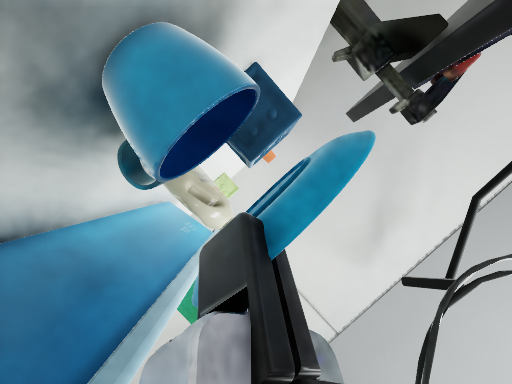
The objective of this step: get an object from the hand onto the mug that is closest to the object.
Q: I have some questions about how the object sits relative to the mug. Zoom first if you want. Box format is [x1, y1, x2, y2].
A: [50, 30, 330, 310]
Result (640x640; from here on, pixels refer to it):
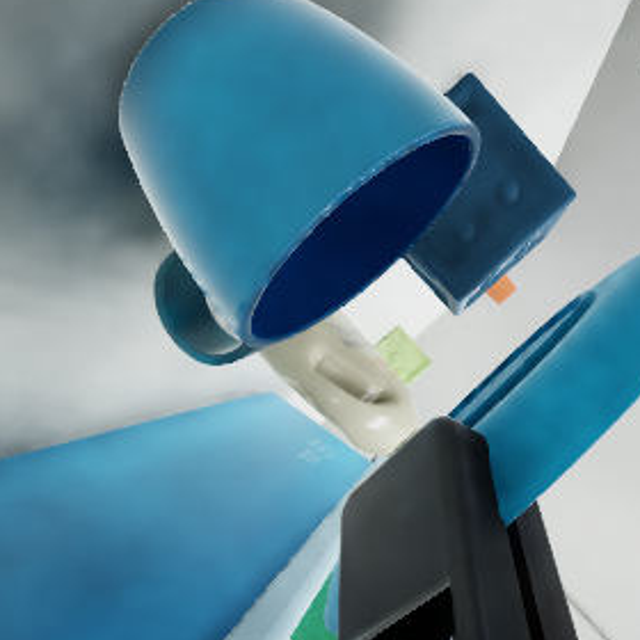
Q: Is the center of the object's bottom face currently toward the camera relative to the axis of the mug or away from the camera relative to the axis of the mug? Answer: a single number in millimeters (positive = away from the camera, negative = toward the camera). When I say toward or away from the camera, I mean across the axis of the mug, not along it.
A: -0.2
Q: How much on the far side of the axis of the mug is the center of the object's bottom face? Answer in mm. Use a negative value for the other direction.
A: -0.2
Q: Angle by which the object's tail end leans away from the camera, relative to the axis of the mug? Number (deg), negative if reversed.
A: -1
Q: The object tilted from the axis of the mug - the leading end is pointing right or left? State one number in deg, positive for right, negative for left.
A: -2
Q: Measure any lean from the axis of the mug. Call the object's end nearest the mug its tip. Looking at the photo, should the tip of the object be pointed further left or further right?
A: It should be pointed further right.
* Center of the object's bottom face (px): (487, 384)
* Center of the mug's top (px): (369, 246)
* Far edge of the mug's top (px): (390, 269)
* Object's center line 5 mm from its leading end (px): (505, 402)
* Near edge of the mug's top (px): (332, 204)
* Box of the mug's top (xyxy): [241, 127, 482, 349]
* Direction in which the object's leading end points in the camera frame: [-0.69, -0.72, -0.02]
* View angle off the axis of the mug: 75°
